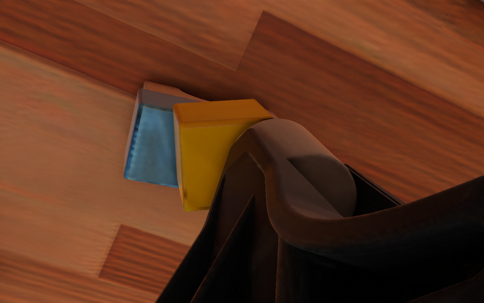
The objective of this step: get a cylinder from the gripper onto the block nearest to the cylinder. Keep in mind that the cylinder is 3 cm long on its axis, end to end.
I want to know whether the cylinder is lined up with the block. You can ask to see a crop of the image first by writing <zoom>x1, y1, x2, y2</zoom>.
<zoom>140, 0, 410, 270</zoom>
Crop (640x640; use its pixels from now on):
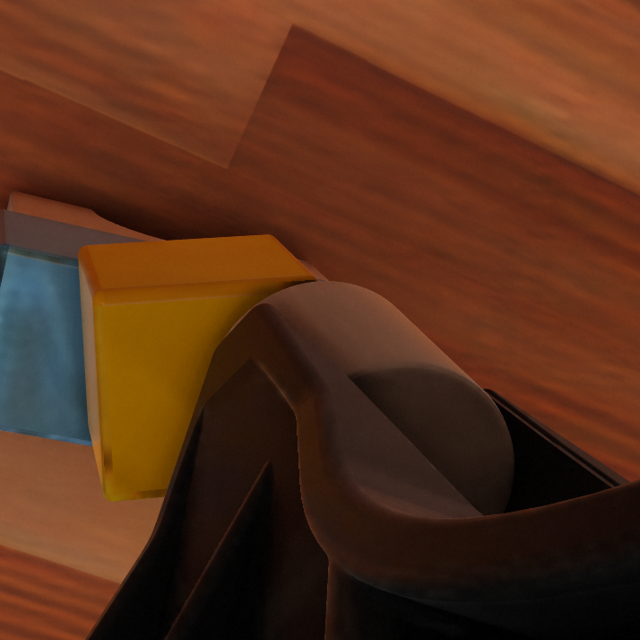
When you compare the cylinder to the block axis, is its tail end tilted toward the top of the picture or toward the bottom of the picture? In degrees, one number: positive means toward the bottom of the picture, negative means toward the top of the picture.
3
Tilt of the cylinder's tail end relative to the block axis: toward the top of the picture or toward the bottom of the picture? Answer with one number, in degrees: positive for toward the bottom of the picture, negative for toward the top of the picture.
3
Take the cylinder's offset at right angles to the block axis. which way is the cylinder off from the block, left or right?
right
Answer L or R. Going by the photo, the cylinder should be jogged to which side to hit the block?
L
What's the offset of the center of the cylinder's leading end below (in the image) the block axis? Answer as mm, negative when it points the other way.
-2
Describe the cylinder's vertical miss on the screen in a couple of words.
Too far up
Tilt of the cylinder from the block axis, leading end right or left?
left
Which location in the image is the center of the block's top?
[212, 393]
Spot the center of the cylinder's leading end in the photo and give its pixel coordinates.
[315, 386]
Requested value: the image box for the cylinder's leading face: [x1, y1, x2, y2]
[204, 278, 421, 487]
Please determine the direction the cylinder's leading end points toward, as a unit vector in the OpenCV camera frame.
[-0.22, -0.35, 0.91]
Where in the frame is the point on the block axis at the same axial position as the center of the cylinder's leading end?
[217, 404]
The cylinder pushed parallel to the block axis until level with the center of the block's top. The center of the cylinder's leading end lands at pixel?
[307, 376]
